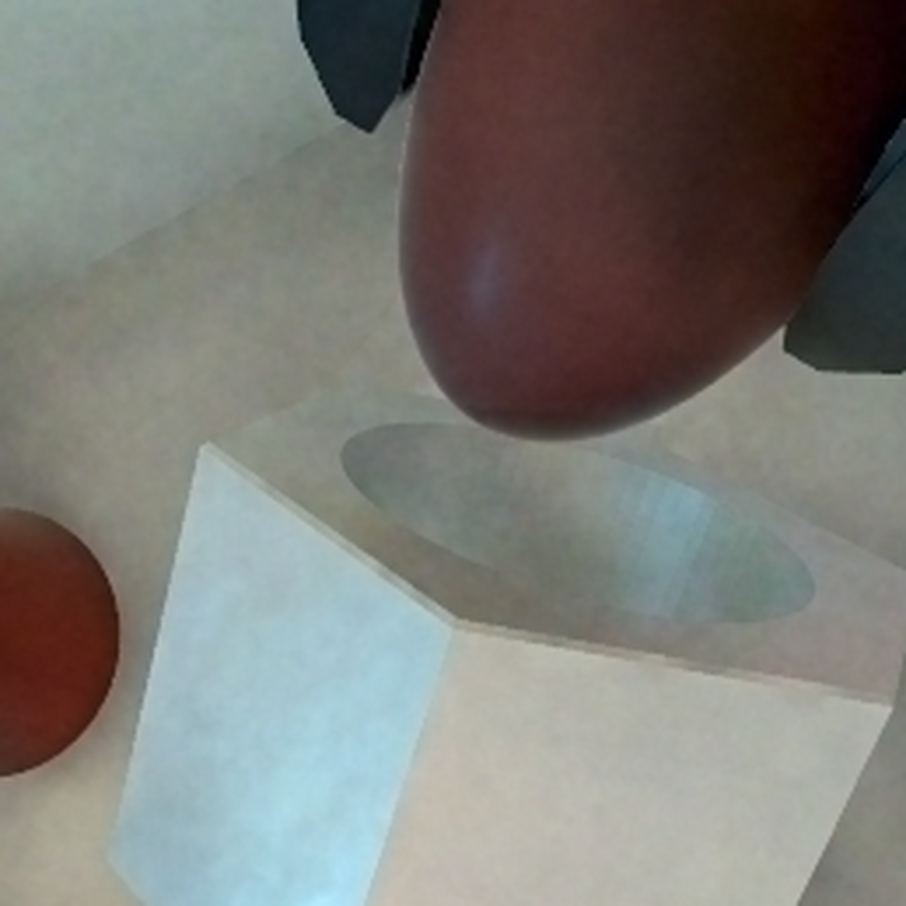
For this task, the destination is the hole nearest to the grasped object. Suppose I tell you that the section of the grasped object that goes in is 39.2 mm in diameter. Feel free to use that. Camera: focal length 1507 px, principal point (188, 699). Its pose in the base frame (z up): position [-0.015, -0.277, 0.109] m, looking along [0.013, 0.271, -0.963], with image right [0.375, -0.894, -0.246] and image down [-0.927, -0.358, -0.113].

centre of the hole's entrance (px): (573, 511)
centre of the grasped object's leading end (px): (486, 428)
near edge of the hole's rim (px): (555, 591)
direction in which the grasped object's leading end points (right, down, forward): [-0.42, 0.84, 0.35]
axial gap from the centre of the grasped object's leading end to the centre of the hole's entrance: 6.9 mm
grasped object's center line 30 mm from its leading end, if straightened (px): (599, 68)
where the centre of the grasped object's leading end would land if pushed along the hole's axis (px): (464, 500)

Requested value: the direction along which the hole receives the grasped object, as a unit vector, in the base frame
[-0.87, 0.00, -0.49]

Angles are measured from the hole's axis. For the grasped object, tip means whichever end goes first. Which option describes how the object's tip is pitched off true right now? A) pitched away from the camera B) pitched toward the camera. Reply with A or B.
B

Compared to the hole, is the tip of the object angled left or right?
Left.

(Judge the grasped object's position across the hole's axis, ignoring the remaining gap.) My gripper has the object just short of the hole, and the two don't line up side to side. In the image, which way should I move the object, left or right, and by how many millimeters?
Right, 9.7 mm

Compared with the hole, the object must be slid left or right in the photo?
Right

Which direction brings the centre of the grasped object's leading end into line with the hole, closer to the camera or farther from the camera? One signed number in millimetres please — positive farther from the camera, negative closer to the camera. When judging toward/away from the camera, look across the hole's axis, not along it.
6.5

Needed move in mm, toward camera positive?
-6.5 mm

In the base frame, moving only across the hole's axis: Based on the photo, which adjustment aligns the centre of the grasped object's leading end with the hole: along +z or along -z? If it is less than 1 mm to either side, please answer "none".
-z

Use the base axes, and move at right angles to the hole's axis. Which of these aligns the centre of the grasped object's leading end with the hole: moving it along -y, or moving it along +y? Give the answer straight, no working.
-y

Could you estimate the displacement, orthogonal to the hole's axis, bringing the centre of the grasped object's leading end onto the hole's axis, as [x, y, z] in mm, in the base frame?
[3.8, -8.8, -6.6]
